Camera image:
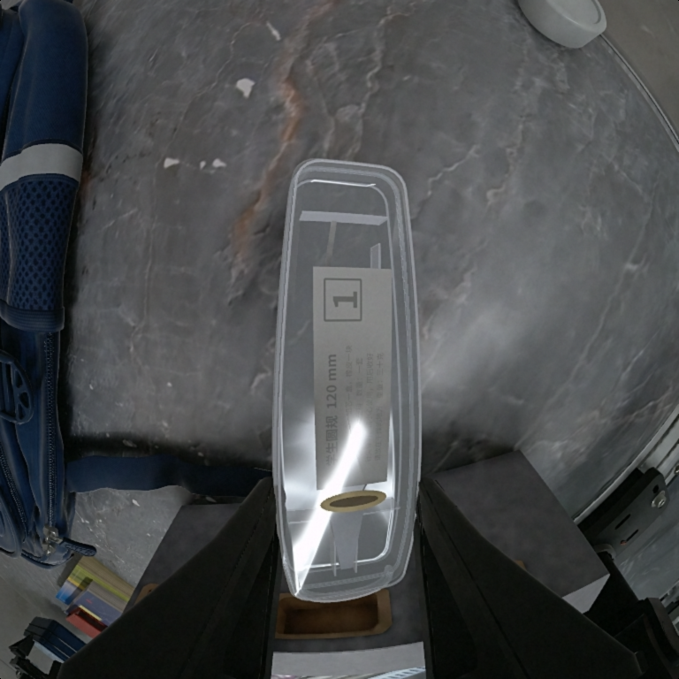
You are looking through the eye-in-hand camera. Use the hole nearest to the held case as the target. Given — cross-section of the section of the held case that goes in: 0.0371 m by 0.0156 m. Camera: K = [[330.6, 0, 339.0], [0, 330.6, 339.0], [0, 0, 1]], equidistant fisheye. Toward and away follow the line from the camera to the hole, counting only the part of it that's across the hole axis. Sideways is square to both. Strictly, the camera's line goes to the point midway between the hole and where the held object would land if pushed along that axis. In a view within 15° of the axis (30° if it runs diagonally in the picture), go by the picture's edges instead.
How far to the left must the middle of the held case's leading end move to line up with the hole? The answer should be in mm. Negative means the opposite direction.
+9.7
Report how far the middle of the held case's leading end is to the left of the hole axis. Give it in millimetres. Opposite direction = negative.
-9.7
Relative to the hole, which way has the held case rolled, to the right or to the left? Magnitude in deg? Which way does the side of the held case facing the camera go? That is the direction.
15° right
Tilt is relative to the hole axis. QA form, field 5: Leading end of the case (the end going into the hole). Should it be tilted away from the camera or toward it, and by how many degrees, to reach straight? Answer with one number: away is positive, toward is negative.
5°
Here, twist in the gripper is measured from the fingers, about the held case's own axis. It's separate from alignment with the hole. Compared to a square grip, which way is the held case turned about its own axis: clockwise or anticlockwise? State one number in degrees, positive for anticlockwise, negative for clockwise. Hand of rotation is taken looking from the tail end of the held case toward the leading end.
+14
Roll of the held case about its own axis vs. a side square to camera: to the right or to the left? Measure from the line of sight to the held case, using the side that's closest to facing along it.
right
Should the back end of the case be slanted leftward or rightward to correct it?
It should be slanted leftward.
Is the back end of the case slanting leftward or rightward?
It slants rightward.
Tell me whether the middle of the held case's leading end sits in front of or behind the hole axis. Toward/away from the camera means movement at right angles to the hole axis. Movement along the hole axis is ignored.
behind
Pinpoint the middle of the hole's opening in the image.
[324, 613]
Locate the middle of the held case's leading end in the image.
[345, 598]
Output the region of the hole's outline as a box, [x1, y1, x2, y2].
[271, 589, 379, 633]
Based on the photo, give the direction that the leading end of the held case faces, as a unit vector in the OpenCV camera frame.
[0.00, 1.00, 0.08]
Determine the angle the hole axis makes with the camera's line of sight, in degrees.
31
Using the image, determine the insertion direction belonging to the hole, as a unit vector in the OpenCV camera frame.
[0.22, 0.94, 0.25]
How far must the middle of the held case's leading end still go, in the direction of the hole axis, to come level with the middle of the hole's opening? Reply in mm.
2.7 mm
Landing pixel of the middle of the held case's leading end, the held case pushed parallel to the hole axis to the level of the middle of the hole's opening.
[347, 601]
